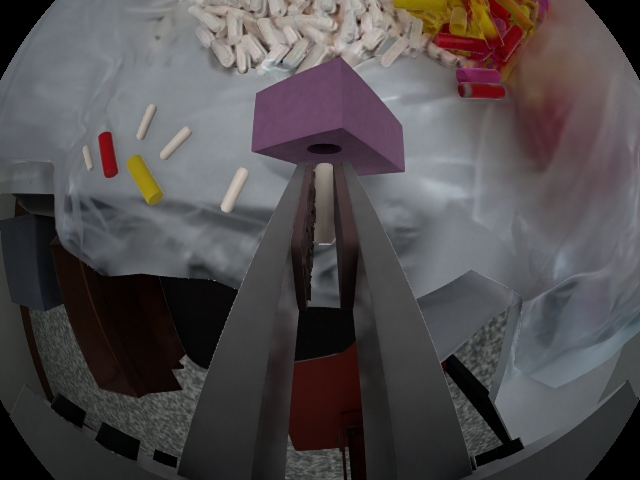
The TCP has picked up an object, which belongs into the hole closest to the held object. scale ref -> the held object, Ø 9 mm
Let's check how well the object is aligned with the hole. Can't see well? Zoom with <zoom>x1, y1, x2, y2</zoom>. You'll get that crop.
<zoom>280, 110, 400, 230</zoom>
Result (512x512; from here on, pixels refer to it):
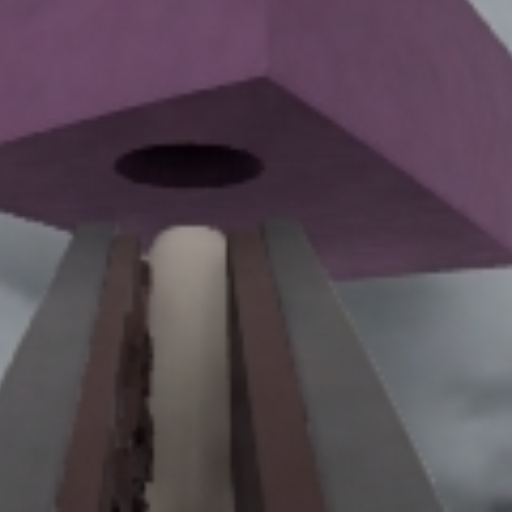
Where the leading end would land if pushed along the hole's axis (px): [191, 168]
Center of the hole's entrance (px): [188, 167]
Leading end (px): [191, 236]
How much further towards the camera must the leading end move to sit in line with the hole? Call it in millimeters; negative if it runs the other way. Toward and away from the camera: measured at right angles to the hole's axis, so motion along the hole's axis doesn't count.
+0.2
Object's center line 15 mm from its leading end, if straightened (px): [190, 388]
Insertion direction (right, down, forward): [0.01, -1.00, -0.05]
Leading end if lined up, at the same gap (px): [188, 235]
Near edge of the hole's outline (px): [188, 142]
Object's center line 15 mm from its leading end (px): [191, 382]
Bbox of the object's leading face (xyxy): [151, 218, 231, 253]
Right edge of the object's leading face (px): [231, 236]
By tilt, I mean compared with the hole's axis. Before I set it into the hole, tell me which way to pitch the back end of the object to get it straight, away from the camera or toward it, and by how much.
Away from the camera by 12°
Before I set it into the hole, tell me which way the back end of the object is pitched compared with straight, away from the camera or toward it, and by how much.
Toward the camera by 12°
